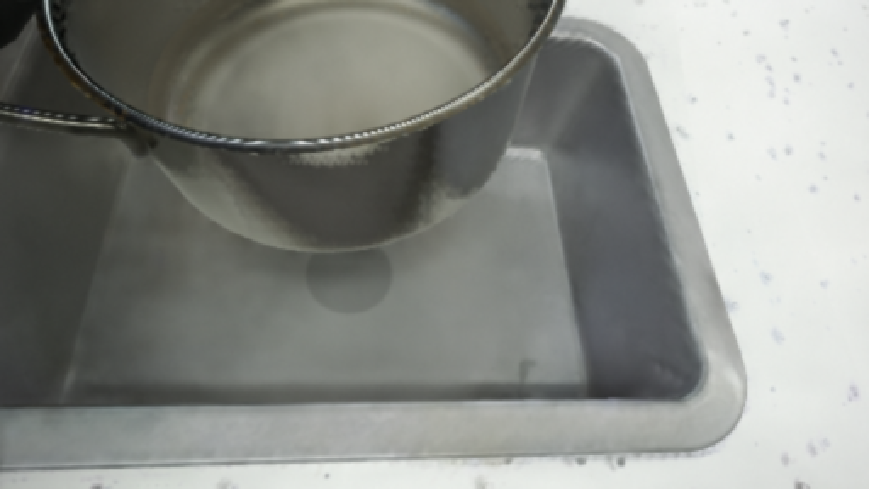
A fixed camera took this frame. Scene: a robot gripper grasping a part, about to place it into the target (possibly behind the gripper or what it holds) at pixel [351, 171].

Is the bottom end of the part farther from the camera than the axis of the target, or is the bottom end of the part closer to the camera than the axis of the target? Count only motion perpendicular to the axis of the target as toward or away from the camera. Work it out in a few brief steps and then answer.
Bottom at (343, 109), target at (351, 171)
Gap along the axis ≈ 8.3 mm
Pushed straight in, it lands at (343, 126)
Its miss has a component of 44.4 px farther from the camera
Scale that way ≈ 2.25 px/mm
Offset = 44.4 / 2.25 = 19.7 mm
=> farther

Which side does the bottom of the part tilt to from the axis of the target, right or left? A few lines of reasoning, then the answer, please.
Bottom at (343, 109)
30 mm back along its center line: (330, 41)
If it were straight, that would be at (345, 40)
The difference has a component of 14.6 px left
At about 3.41 px/mm, that's 14.6 / 3.41 = 4.3 mm
Its rear end leans asin(4.3 / 30) = 8° that way, so its bottom points right
=> right

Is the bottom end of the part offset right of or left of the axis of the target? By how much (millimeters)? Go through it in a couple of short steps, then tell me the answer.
Bottom at (343, 109), target at (351, 171)
Gap along the axis ≈ 8.3 mm
Pushed straight in, it lands at (343, 126)
Its miss has a component of 9.8 px left
Scale that way ≈ 2.88 px/mm
Offset = 9.8 / 2.88 = 3.4 mm
=> 3.4 mm left

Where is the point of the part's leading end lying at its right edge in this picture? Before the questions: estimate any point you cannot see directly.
(494, 105)

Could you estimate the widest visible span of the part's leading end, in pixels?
306

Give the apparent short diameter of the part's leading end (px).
235

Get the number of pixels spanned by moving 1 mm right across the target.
2.9

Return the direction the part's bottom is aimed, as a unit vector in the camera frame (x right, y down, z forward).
[-0.01, 0.46, 0.89]

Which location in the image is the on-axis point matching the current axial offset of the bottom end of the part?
(352, 155)
